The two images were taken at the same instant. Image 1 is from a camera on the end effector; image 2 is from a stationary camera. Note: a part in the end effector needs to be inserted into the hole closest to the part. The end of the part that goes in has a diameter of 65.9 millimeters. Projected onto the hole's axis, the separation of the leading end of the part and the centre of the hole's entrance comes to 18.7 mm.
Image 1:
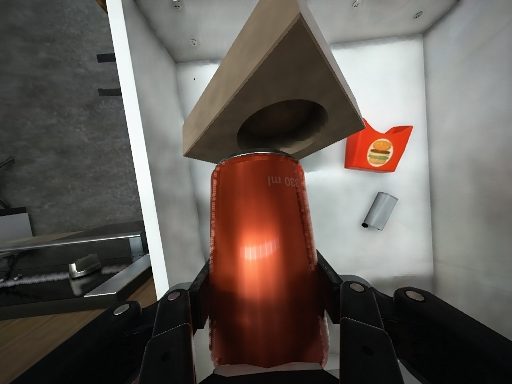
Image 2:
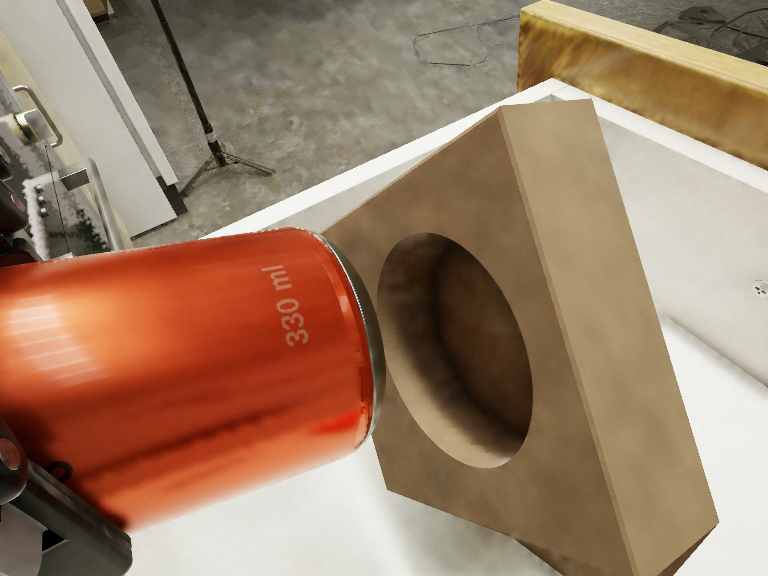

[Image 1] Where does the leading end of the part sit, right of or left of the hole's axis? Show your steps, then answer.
Leading end at (256, 165), hole at (280, 136)
Gap along the axis ≈ 18.7 mm
Pushed straight in, it lands at (253, 144)
Its miss has a component of 28.4 px left
Scale that way ≈ 1.31 px/mm
Offset = 28.4 / 1.31 = 21.7 mm
=> left

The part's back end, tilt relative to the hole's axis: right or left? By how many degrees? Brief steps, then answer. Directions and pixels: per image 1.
Leading end at (256, 165)
50 mm back along its center line: (261, 234)
If it were straight, that would be at (266, 234)
The difference has a component of 4.7 px left
At about 1.48 px/mm, that's 4.7 / 1.48 = 3.2 mm
Its back end leans asin(3.2 / 50) = 4° that way, so its leading end points right
=> 4° left

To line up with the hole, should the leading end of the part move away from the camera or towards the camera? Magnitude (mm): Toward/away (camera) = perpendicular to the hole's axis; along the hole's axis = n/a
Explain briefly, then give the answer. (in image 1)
Image 1: leading end at (256, 165), hole at (280, 136)
Image 2: leading end at (343, 334), hole at (440, 350)
Let g be the gap along the axis, d the offset away from image 1's camera, and s the offset to the right in image 1
s ≈ -21.7 mm
In image 1 it looks 15.5 mm out along the axis: 0.84 g + 0.54 d + 0.06 s = 15.5
In image 2 it looks -14.0 mm across the axis (down is positive): 0.71 d + 0.71 s = -14.0
Solving: g = 18.7 mm, d = 2.0 mm
=> 2.0 mm towards
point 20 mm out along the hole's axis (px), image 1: (285, 160)
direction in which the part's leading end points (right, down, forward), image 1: [-0.07, -0.97, 0.25]
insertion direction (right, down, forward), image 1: [-0.13, -0.96, 0.25]
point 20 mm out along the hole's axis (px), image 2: (379, 373)
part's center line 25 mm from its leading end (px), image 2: (258, 355)
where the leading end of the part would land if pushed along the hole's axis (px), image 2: (396, 317)

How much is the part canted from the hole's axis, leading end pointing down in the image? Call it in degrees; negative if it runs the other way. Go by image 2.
3
